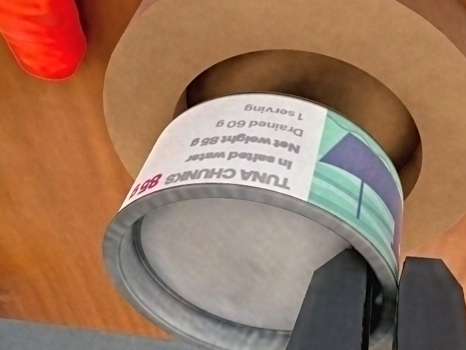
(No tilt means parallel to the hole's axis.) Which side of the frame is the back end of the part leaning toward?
Left
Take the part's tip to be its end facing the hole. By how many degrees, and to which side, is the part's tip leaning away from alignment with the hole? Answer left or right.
2 degrees, right
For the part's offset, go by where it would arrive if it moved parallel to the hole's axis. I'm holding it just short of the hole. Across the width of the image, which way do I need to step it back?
To the right.
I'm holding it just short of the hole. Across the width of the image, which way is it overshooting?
To the left.
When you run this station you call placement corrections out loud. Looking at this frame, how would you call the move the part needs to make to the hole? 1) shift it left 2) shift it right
2
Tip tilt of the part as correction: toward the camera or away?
As correction, the tip should be tilted 2° toward the camera.
